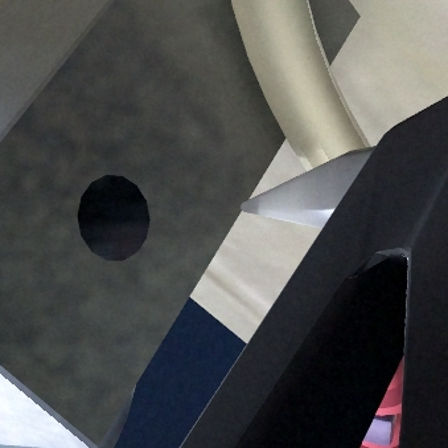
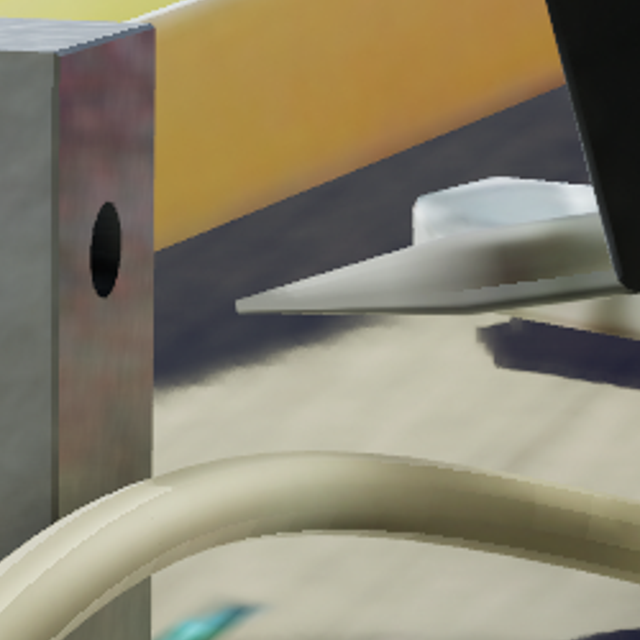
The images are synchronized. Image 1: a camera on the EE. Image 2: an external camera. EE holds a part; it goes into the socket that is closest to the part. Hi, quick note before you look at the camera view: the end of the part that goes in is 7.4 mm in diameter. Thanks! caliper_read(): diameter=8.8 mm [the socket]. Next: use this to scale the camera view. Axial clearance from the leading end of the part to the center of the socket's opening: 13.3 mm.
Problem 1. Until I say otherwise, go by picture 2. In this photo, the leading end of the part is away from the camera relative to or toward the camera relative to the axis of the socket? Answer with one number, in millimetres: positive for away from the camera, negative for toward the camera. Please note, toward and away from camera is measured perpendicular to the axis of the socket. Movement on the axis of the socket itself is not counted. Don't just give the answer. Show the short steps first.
Picture 2: leading end at [236, 306], socket at [106, 250]
Picture 1: leading end at [245, 206], socket at [114, 217]
Let g be the gap along the axis, d the offset away from picture 2's camera, and s the offset downward in picture 2
s ≈ 4.2 mm
In picture 2 it looks 11.6 mm out along the axis: 0.95 g + 0.31 d = 11.6
In picture 1 it looks 0.3 mm across the axis (down is positive): -0.84 d - 0.55 s = 0.3
Solving: g = 13.2 mm, d = -3.1 mm
Final answer: -3.1
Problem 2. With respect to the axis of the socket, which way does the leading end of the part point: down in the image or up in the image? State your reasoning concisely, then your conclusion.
Leading end at [236, 306]
20 mm back along its center line: [465, 274]
If it were straight, that would be at [462, 321]
The difference has a component of 47.6 px up in the image
At about 11.71 px/mm, that's 47.6 / 11.71 = 4.1 mm
Its back end leans asin(4.1 / 20) = 12° that way, so its leading end points down in the image
Final answer: down
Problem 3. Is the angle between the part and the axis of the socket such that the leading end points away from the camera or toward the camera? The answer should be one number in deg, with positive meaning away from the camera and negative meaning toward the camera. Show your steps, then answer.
If it were straight, the part would be seen about 74° from end-on
It's seen about 83° from end-on
Its back end leans 83 - 74 = 9° away from the camera, so its leading end points toward the camera
Final answer: -9
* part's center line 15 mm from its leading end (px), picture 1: [328, 196]
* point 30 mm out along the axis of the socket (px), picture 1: [333, 193]
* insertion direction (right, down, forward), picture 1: [-0.80, 0.09, 0.59]
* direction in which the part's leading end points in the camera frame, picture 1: [-0.63, 0.09, 0.77]
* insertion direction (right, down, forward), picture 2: [-0.95, -0.04, 0.30]
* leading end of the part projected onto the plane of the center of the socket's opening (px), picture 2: [91, 297]
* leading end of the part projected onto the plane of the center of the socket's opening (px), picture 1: [157, 216]
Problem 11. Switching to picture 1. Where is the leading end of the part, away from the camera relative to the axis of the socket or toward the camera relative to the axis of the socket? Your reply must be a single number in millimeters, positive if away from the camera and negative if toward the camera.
5.3
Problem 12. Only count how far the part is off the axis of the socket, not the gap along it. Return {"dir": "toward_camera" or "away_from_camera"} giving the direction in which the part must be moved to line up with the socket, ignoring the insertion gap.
{"dir": "toward_camera"}
